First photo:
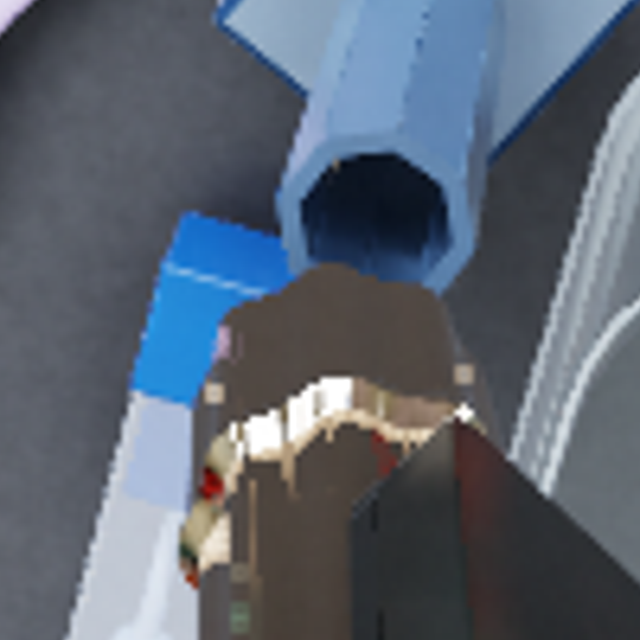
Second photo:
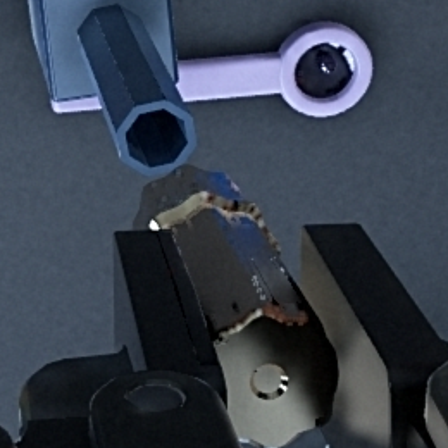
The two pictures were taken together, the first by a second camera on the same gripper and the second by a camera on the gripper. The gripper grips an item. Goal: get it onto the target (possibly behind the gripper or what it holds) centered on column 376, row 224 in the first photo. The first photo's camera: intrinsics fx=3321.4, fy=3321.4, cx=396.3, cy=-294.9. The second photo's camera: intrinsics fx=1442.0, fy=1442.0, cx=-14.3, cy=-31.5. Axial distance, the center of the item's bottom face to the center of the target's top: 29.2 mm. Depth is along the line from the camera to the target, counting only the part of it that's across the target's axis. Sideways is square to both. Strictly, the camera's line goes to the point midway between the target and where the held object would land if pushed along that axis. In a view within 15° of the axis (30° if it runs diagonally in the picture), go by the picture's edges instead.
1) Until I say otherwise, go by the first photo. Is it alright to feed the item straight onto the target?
Not yet. Swing the item's back end 8.7° left and 2.4° closer to the camera, pivoting on its leading end. Then slide it straight on.
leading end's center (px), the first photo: (339,397)
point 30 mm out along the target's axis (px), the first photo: (333,406)
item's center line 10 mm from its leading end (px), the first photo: (348,482)
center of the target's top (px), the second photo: (156,138)
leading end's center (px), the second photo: (190,221)
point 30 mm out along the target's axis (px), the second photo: (194,223)
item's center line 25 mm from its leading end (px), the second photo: (221,285)
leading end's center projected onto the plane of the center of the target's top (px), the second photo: (154,138)
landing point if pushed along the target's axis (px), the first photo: (381,220)
